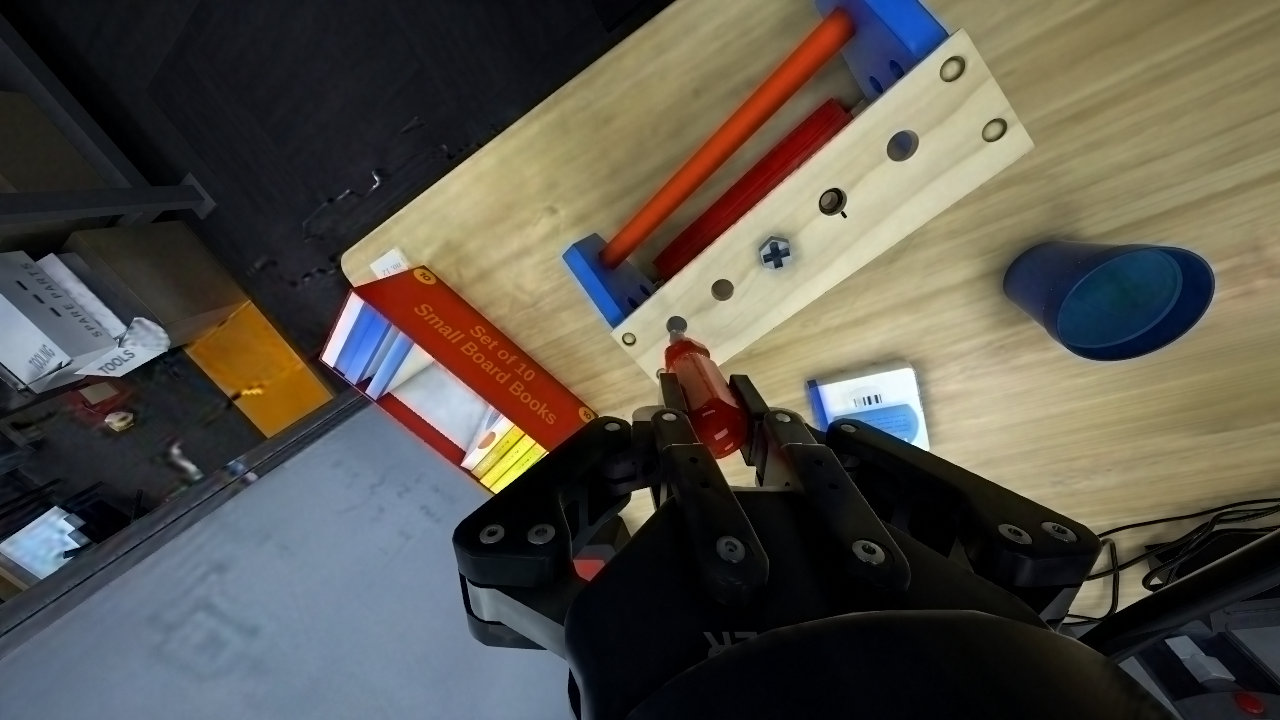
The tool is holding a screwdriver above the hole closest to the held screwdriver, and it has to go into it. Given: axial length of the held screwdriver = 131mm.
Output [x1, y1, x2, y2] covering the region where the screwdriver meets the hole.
[630, 280, 730, 380]
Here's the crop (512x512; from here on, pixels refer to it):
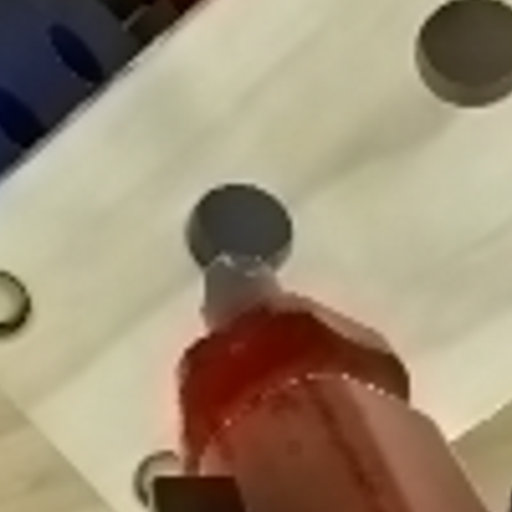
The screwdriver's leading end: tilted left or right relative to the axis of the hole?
Left
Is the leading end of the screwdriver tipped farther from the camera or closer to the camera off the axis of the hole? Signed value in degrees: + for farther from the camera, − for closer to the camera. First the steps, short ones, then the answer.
Leading end at (227, 268)
50 mm back along its center line: (281, 397)
If it were straight, that would be at (164, 441)
The difference has a component of 73.2 px closer to the camera
At about 8.23 px/mm, that's 73.2 / 8.23 = 8.9 mm
Its rear end leans asin(8.9 / 50) = 10° that way, so its leading end points farther from the camera
=> +10
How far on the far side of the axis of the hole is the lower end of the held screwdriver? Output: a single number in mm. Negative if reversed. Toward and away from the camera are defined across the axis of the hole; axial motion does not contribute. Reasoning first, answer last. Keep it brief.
Leading end at (227, 268), hole at (239, 235)
Gap along the axis ≈ 18.1 mm
Pushed straight in, it lands at (245, 218)
Its miss has a component of 17.7 px closer to the camera
Scale that way ≈ 6.75 px/mm
Offset = 17.7 / 6.75 = 2.6 mm
=> -2.6
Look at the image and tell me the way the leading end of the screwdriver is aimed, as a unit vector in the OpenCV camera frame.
[-0.03, -0.34, 0.94]
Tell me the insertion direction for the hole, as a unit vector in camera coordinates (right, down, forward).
[0.21, -0.44, 0.87]
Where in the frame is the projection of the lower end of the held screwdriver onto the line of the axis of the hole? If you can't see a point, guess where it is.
(221, 285)
